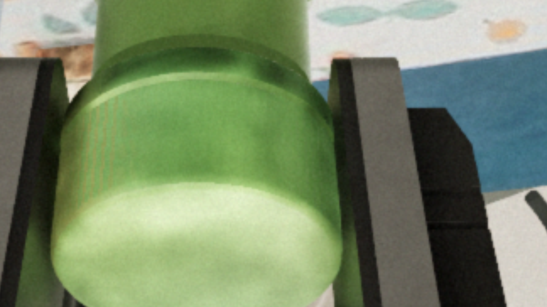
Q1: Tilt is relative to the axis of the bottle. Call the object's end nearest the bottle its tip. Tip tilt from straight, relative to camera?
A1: 9° away from the camera.

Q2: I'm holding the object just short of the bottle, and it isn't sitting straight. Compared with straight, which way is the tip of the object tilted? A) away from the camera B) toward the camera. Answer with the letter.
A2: A
